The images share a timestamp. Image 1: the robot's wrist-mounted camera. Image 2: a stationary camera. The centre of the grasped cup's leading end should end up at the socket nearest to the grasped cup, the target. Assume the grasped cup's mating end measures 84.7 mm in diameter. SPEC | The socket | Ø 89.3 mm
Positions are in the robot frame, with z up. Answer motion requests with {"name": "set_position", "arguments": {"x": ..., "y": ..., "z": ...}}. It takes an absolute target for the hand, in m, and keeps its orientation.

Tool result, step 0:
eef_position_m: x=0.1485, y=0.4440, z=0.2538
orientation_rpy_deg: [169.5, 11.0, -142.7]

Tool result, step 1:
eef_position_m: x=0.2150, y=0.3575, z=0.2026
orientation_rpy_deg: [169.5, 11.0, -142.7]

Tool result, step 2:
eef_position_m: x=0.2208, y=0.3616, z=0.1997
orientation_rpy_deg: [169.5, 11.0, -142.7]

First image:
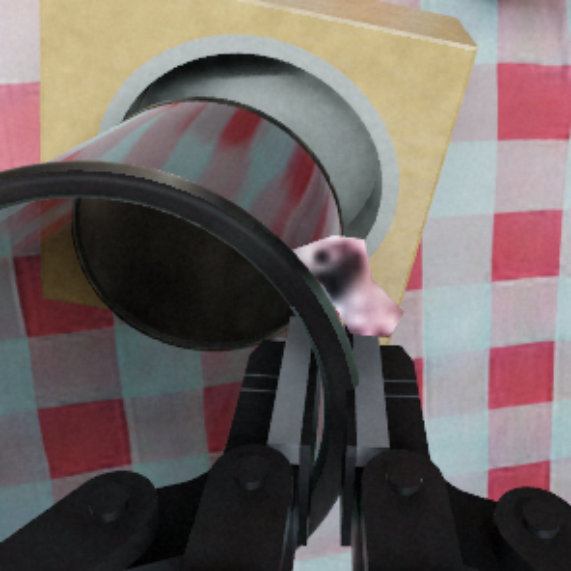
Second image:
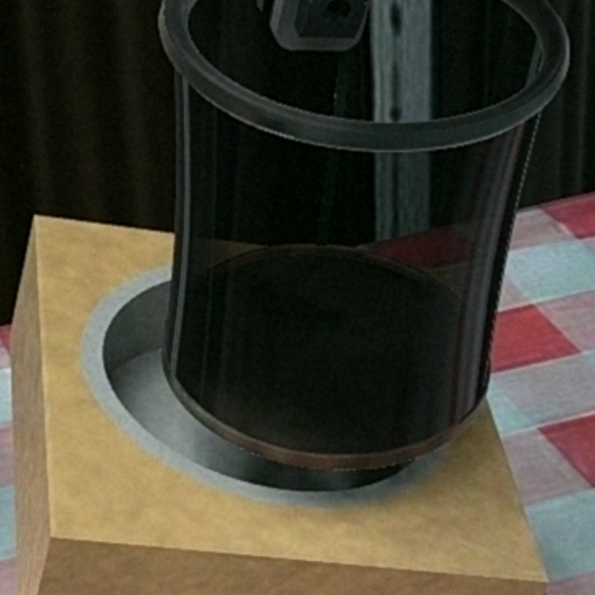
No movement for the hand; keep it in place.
{"name": "set_position", "arguments": {"x": 0.2208, "y": 0.3616, "z": 0.1997}}
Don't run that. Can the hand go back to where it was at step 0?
{"name": "set_position", "arguments": {"x": 0.1485, "y": 0.4440, "z": 0.2538}}
